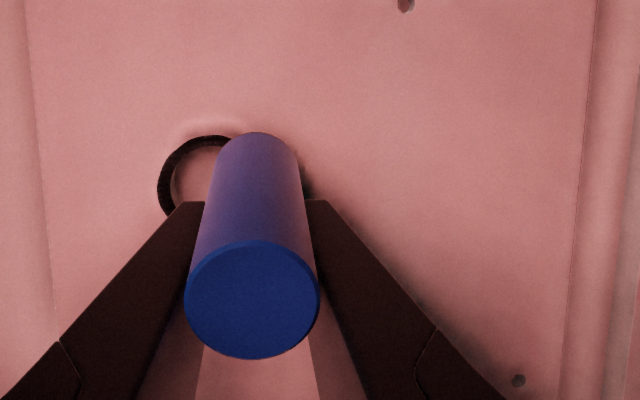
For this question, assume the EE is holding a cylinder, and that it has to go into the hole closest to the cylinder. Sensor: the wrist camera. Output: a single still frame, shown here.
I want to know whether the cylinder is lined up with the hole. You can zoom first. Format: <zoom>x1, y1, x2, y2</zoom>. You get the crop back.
<zoom>80, 60, 380, 360</zoom>
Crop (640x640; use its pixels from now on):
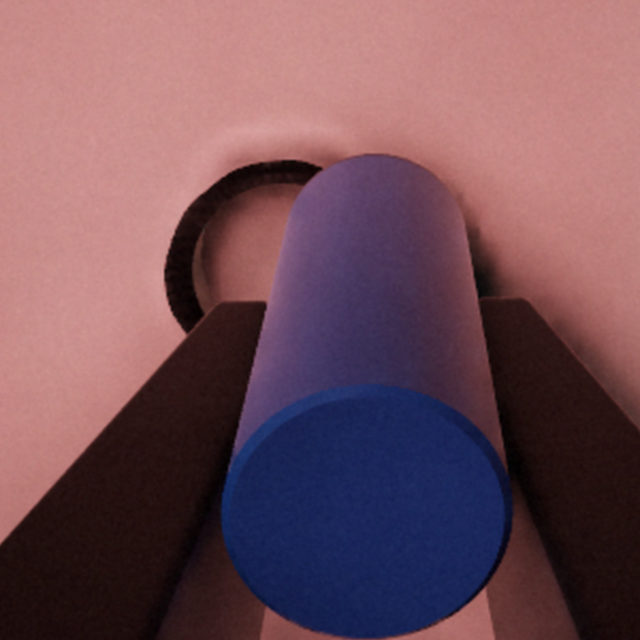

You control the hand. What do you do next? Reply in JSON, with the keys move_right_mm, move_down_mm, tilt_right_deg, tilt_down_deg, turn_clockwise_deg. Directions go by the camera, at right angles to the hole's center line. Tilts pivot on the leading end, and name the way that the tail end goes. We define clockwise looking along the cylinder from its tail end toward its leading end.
{"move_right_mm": -8.5, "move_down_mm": 4.7, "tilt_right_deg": 1, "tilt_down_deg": -7, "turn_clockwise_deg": 0}
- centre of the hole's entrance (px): [285, 274]
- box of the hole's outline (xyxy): [191, 184, 377, 361]
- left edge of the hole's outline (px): [191, 276]
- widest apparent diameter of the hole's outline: 186 px
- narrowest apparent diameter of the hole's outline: 177 px
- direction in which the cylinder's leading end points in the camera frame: [-0.08, -0.35, 0.93]

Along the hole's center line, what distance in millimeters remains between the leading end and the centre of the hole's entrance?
Can't tell exactly when looking along the axis: roughly 0 to 11 mm. A look from the side would settle it.
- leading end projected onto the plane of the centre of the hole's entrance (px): [375, 222]
